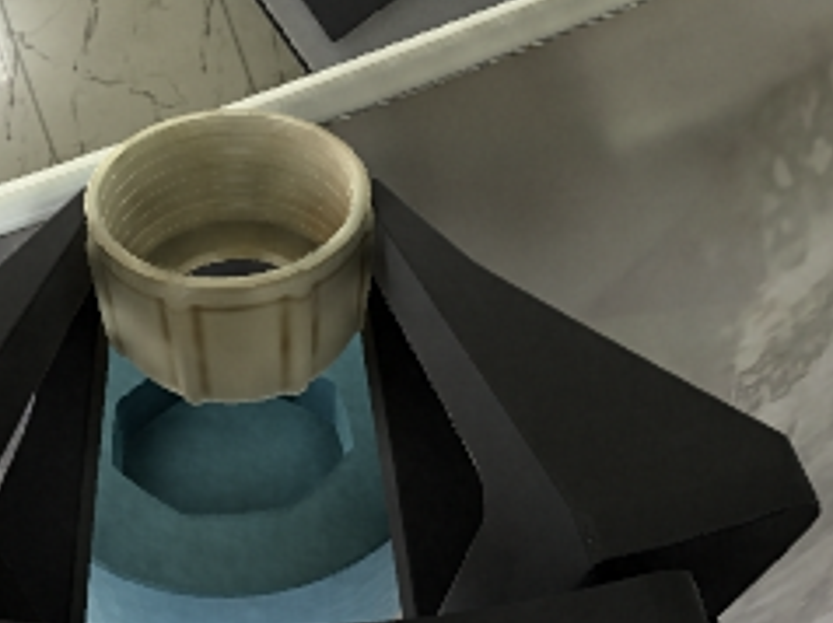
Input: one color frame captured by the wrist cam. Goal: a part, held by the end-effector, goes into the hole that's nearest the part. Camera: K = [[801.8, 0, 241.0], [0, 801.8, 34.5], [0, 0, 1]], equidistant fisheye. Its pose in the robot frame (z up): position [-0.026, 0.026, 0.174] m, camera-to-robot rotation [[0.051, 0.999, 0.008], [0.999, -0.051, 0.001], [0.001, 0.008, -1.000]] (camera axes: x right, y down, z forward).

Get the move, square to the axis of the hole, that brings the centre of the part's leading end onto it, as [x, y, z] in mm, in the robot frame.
[-1.2, -2.5, -3.9]
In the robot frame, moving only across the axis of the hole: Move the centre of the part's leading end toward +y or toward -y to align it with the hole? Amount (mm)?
-y, 2.5 mm
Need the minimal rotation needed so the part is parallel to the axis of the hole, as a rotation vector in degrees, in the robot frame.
[0, -11, 0]
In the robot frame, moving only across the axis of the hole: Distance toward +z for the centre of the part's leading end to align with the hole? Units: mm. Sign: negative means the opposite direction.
-3.9
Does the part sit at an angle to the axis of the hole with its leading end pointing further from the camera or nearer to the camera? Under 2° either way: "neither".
Further
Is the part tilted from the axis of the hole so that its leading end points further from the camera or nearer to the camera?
Further
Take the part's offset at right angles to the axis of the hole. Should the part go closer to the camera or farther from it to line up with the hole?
Farther
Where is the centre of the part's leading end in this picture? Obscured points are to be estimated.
(236,312)
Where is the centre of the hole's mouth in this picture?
(229,425)
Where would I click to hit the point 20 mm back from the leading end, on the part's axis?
(228,213)
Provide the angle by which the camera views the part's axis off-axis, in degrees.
42°
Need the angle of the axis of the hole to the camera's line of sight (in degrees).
45°
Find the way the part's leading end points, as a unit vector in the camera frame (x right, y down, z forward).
[0.05, 0.88, 0.47]
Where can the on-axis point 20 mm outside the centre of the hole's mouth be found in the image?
(222,338)
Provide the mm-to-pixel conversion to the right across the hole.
5.8
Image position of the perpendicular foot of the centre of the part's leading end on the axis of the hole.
(219,298)
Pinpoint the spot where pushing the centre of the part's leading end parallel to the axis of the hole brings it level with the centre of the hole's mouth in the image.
(244,441)
